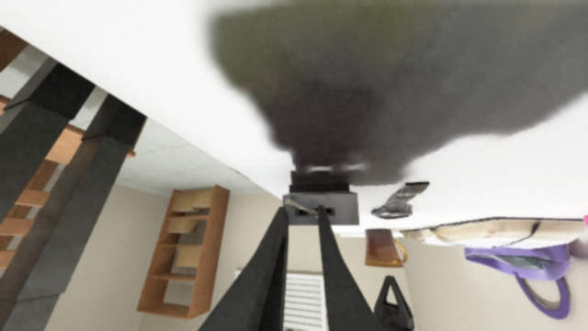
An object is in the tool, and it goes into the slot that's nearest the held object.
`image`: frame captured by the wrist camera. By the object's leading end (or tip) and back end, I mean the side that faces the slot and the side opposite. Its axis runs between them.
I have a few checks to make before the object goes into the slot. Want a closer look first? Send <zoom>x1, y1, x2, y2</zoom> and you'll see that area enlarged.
<zoom>240, 140, 350, 250</zoom>
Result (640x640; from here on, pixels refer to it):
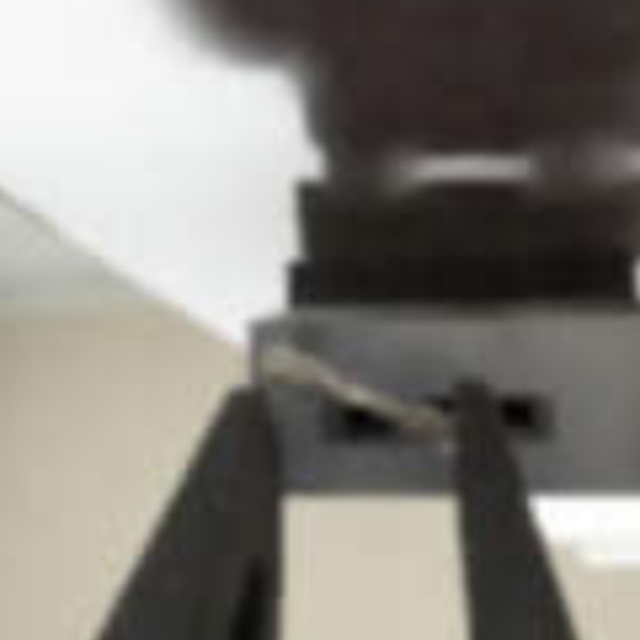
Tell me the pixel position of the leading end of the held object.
(367, 395)
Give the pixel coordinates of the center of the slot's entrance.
(435, 420)
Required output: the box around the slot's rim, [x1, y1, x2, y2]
[336, 399, 537, 441]
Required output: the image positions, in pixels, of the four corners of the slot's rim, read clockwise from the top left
(336, 402), (535, 399), (537, 438), (337, 441)
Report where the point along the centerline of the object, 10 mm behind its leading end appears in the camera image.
(358, 397)
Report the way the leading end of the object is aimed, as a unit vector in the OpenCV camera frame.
[0.14, 0.21, 0.97]
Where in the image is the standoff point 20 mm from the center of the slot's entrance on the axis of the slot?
(431, 455)
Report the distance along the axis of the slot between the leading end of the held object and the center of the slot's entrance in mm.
Can't tell exactly when looking along the axis: about 0 to 8 mm. A side view would help.
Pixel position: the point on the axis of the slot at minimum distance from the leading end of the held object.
(434, 425)
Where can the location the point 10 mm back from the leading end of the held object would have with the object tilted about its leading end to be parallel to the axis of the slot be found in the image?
(358, 409)
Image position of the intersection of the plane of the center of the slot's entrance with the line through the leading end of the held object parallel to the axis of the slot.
(370, 391)
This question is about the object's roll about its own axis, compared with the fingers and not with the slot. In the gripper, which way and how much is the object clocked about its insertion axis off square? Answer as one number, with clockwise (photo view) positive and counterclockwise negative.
23°
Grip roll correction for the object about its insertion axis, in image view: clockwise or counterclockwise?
counterclockwise
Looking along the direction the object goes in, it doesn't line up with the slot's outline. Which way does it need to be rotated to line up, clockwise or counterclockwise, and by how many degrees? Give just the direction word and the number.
counterclockwise 23
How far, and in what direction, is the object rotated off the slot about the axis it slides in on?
23 degrees clockwise
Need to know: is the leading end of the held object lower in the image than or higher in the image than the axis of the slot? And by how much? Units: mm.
Higher, 3.0 mm
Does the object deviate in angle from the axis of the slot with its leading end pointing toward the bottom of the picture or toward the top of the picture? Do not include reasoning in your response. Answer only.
Down
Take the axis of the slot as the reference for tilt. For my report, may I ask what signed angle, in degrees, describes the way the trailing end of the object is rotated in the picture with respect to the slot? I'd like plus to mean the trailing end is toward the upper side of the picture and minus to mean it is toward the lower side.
+6°
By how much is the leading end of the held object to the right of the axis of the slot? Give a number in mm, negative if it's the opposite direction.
-7.0
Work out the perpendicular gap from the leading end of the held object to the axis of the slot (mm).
7.7 mm
